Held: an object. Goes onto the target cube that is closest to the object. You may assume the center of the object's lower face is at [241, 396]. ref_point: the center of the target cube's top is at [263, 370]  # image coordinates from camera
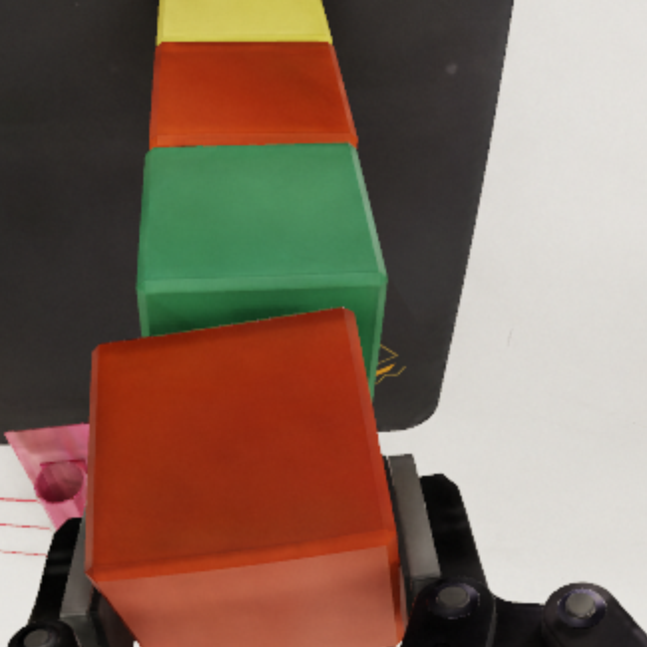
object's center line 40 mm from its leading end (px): [255, 571]
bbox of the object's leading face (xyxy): [92, 299, 368, 472]
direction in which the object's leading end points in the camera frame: [-0.08, -0.65, 0.75]
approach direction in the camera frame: [-0.07, -0.59, 0.81]
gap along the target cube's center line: 7 mm
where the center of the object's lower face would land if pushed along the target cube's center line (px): [240, 370]
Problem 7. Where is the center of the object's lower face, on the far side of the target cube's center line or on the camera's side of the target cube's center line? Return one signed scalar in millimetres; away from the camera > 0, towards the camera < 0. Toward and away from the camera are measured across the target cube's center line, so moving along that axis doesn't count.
0
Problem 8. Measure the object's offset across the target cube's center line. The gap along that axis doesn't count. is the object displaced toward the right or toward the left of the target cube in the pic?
toward the left
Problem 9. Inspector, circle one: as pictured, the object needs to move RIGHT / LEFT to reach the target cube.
Right
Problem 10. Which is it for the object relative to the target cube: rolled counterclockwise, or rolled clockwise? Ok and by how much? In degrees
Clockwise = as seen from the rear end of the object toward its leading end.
counterclockwise, 9.5 degrees
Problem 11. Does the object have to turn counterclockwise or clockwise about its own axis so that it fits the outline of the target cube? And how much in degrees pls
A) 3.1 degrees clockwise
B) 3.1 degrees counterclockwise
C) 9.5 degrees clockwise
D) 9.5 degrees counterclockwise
C
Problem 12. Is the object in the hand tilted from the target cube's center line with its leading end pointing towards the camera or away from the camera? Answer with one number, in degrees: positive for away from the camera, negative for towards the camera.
-4.8
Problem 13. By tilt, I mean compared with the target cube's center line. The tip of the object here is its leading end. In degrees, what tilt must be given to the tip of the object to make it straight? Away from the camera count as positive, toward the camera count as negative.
+4.8°
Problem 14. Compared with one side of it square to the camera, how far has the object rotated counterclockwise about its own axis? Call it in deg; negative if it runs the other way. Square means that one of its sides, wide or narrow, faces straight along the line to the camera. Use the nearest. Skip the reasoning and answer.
7.3
